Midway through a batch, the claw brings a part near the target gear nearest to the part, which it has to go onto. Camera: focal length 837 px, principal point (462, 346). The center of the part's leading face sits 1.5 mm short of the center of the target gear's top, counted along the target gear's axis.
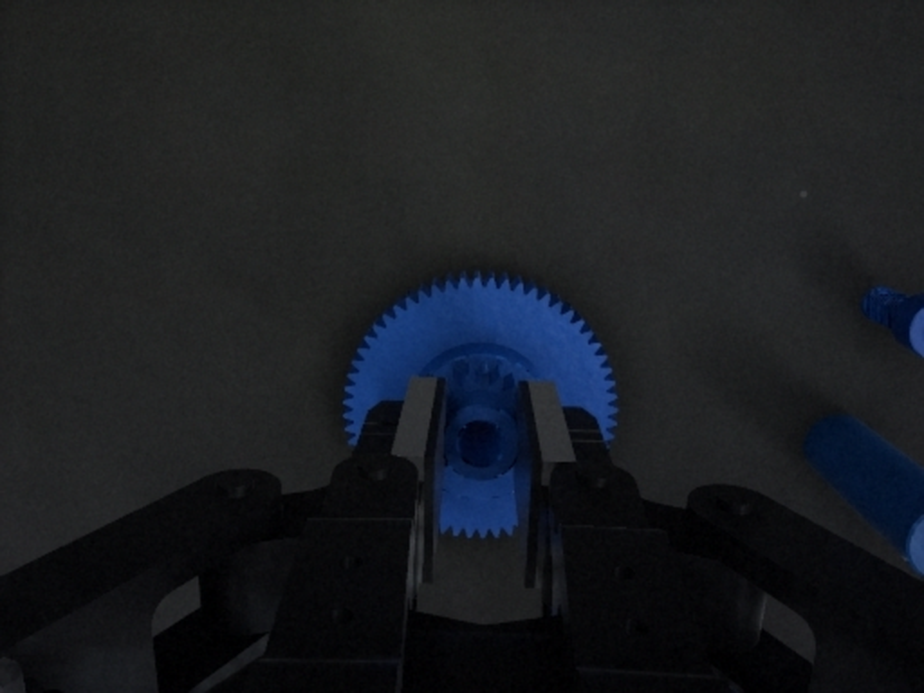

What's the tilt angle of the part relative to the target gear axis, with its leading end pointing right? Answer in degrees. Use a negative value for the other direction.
0
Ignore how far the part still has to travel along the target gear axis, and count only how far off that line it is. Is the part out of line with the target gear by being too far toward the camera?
Yes
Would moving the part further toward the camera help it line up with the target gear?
No
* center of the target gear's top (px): (480, 429)
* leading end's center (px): (479, 411)
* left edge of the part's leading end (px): (427, 412)
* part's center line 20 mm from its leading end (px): (481, 443)
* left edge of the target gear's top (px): (403, 430)
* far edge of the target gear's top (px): (482, 500)
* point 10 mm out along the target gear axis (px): (481, 446)
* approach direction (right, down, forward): [0.01, -0.25, 0.97]
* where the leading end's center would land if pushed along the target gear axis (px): (479, 408)
